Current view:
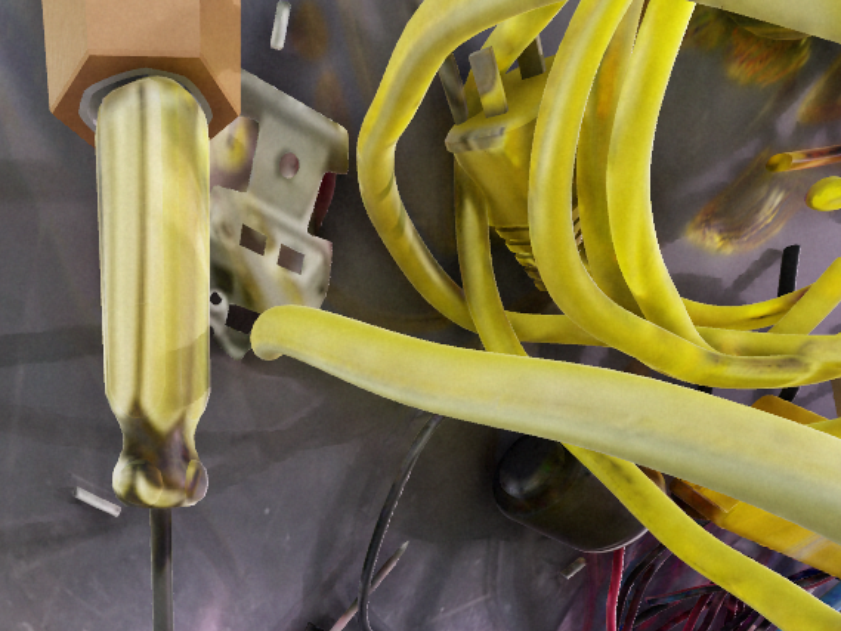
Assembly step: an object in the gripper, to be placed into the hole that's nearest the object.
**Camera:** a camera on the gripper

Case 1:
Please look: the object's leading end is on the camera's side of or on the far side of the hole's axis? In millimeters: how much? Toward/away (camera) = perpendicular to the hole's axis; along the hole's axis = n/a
Camera's side, 5.0 mm

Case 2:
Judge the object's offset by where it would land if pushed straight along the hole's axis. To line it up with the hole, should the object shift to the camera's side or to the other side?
the other side

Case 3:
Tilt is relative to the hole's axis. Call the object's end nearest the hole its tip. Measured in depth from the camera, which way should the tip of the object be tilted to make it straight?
Toward the camera

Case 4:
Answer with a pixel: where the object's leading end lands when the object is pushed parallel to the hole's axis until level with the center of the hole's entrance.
(151, 95)

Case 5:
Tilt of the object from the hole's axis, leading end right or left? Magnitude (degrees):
Right, 1°

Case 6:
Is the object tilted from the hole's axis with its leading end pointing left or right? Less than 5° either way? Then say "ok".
ok

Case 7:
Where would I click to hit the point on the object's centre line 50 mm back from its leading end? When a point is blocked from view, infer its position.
(158, 420)

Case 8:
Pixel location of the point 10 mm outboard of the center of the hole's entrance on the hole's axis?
(148, 182)

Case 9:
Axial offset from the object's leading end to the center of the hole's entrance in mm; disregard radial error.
0.2 mm

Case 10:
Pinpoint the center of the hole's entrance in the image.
(146, 115)

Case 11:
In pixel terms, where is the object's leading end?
(151, 97)

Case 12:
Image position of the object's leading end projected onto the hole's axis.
(146, 116)
